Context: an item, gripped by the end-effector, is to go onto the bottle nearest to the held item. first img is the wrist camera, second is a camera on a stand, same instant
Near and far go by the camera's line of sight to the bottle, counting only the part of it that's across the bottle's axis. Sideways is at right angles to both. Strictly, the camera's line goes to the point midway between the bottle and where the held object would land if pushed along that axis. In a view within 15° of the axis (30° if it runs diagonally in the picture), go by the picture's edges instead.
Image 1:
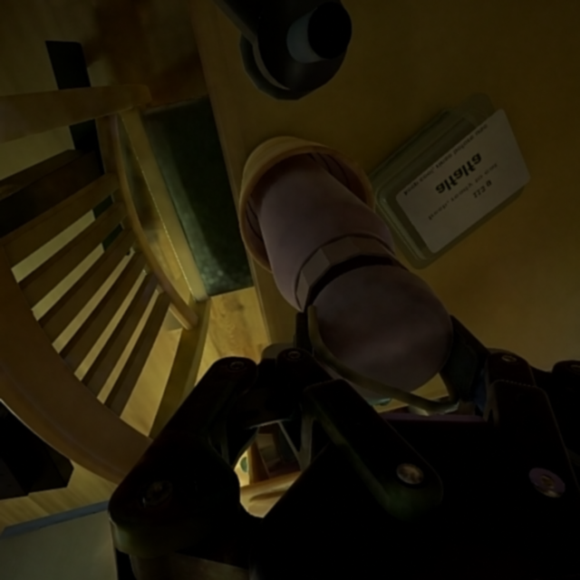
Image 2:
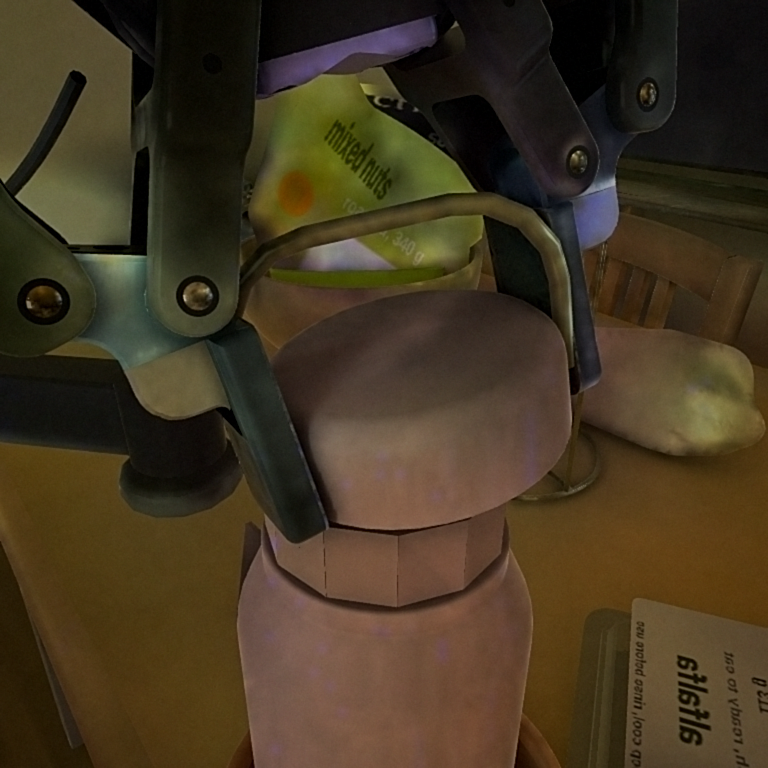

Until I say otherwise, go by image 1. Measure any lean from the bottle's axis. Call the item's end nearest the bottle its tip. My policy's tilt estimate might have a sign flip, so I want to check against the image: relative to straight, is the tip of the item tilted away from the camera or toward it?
The tip is tilted away from the camera.
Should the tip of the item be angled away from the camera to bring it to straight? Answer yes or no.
no
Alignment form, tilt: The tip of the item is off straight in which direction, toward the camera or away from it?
The tip is off straight by 9° away from the camera.
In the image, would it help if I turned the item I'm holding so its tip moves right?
No
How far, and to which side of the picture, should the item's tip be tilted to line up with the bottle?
8° to the left
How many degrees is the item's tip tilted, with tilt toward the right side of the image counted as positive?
8°
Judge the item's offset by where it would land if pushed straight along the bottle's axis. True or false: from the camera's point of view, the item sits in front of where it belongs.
False
